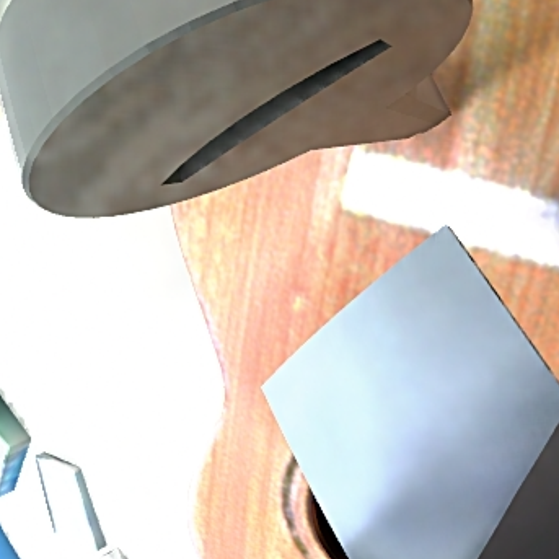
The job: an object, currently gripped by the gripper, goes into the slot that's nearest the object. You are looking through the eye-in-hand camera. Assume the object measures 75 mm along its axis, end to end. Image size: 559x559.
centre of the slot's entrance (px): (258,119)
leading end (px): (345,314)
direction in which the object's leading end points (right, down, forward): [-0.49, -0.71, 0.51]
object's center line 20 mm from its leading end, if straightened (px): (414,454)

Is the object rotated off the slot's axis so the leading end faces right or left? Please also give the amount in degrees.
left, 3.9°

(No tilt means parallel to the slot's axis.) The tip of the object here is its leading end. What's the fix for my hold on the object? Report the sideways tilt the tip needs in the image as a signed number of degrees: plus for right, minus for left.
3.9°

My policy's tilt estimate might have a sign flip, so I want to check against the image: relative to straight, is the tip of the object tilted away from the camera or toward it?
The tip is tilted away from the camera.
